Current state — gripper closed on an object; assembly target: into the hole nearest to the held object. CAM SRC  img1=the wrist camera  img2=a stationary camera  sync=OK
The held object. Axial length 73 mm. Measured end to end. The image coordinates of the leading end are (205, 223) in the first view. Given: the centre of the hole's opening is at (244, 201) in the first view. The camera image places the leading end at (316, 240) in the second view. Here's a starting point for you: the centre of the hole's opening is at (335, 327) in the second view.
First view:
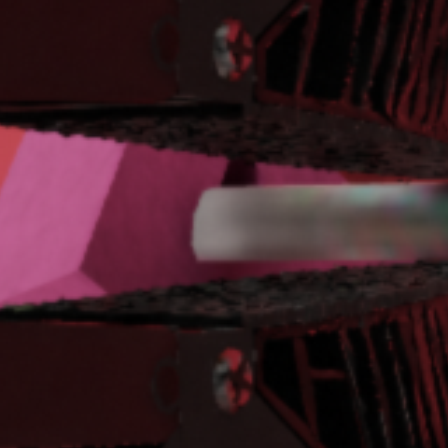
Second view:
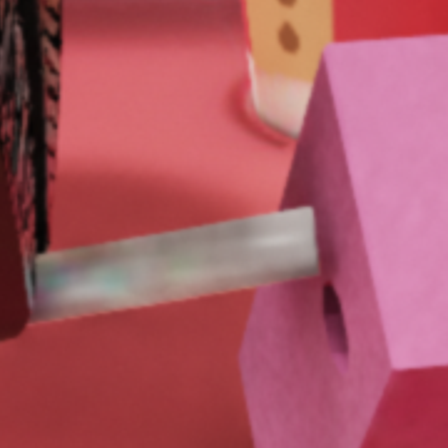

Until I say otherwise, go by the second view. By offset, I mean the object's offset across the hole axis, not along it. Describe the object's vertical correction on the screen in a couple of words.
Move it down
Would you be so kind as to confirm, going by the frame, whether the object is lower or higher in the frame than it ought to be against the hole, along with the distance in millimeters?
Higher, 9.7 mm
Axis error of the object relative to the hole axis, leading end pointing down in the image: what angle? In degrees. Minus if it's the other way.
-3
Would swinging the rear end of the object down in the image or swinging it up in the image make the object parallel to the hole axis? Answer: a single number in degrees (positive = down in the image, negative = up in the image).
-3
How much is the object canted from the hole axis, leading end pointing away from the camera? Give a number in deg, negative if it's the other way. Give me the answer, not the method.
-18
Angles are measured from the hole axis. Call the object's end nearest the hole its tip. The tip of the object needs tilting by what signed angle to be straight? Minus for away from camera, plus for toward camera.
-18°
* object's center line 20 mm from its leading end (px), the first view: (347, 224)
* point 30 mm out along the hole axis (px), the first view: (424, 132)
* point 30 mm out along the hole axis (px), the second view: (64, 353)
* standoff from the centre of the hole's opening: 1.5 mm
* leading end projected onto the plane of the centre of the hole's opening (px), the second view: (329, 239)
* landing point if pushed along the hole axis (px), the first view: (197, 227)
